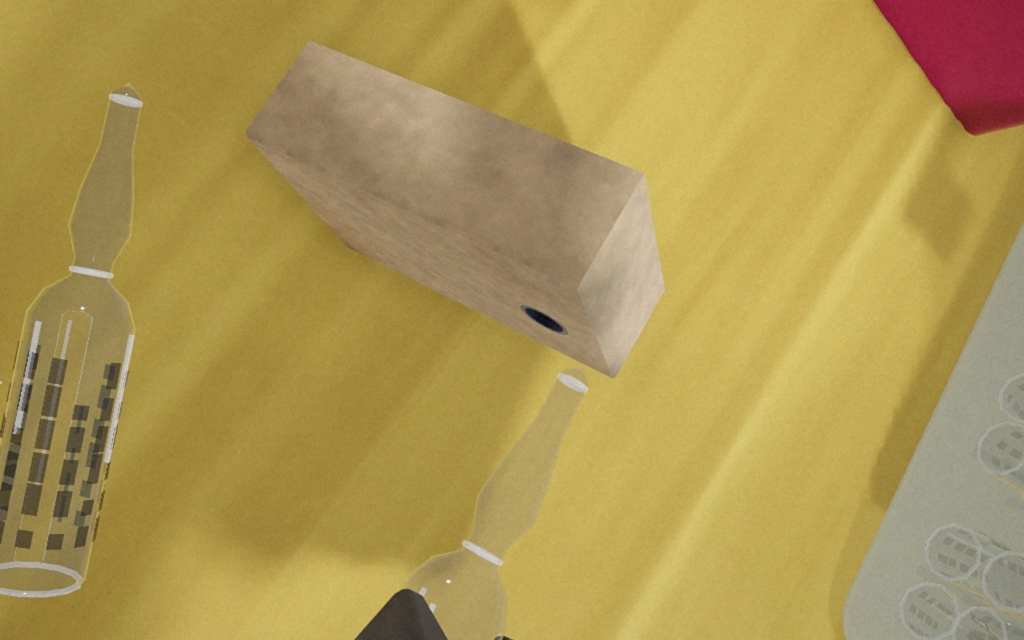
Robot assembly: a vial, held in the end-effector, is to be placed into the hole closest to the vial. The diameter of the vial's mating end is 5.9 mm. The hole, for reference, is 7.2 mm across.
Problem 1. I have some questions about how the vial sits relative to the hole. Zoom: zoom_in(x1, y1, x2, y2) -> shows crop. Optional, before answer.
zoom_in(360, 230, 710, 580)
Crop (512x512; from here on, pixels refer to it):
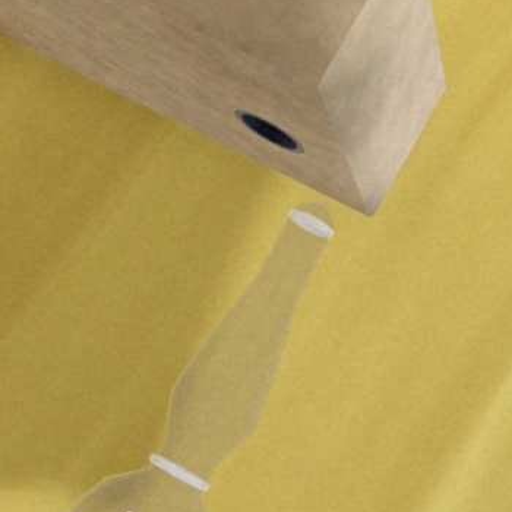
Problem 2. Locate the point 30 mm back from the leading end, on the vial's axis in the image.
(189, 454)
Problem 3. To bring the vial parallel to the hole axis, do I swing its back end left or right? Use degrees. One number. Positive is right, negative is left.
-1.8
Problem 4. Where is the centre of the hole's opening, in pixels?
(269, 131)
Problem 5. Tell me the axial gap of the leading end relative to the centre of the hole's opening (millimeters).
4.2 mm
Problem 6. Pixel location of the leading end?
(324, 199)
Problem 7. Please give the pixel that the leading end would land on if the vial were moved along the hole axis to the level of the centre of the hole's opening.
(342, 166)
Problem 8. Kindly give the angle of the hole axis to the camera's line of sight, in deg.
77.2°
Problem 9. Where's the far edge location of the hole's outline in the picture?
(266, 138)
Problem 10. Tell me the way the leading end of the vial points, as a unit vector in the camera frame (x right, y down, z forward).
[0.47, -0.86, 0.20]
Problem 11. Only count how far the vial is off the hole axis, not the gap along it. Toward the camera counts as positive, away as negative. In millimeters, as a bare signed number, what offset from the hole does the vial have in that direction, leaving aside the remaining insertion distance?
3.5
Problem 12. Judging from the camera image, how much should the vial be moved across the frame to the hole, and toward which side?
8.8 mm toward the left
